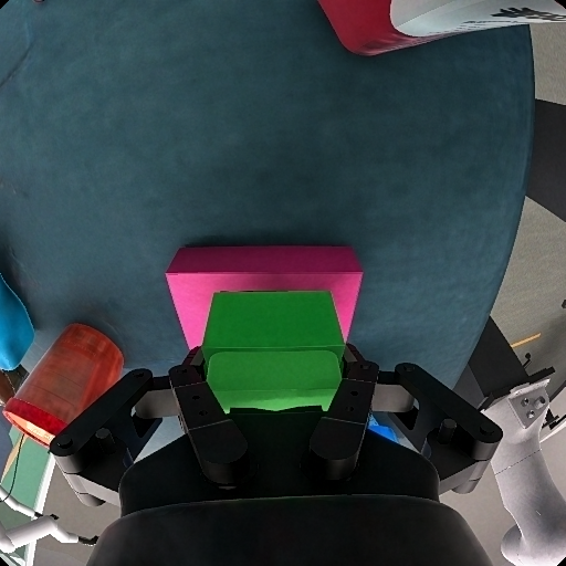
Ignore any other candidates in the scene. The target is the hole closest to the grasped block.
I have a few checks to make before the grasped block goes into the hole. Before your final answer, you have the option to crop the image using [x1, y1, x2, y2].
[150, 200, 440, 490]
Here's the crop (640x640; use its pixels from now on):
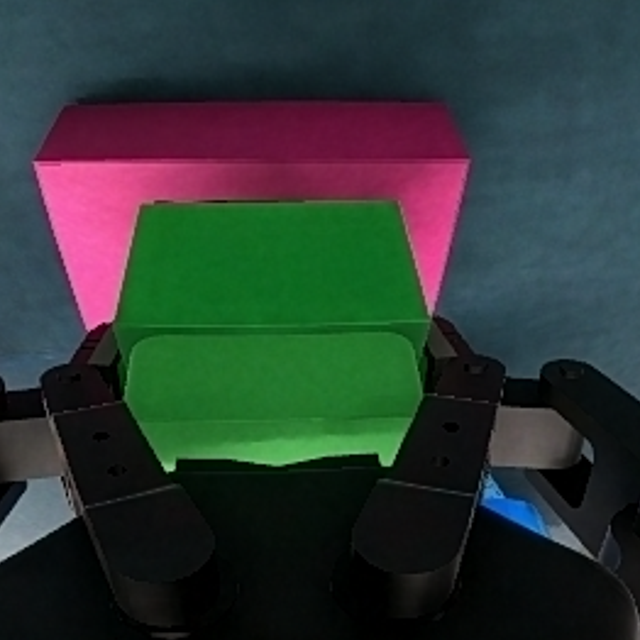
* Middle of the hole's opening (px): (270,281)
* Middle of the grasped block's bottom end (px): (270,291)
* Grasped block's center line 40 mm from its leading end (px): (273,420)
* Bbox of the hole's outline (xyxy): [152, 199, 386, 344]
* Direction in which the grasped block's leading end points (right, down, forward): [-0.04, -0.61, 0.79]
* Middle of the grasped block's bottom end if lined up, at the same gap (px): (270,340)
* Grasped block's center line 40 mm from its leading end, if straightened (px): (270,420)
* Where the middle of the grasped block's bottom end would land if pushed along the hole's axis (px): (270,231)
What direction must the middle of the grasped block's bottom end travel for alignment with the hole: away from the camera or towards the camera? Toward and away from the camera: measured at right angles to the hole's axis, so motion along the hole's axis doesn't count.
Away
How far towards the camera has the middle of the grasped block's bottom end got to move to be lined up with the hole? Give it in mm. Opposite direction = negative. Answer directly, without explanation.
-21.8
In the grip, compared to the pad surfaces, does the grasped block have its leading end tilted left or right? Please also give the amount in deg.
0°
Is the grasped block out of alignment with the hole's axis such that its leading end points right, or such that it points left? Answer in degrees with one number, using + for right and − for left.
-1
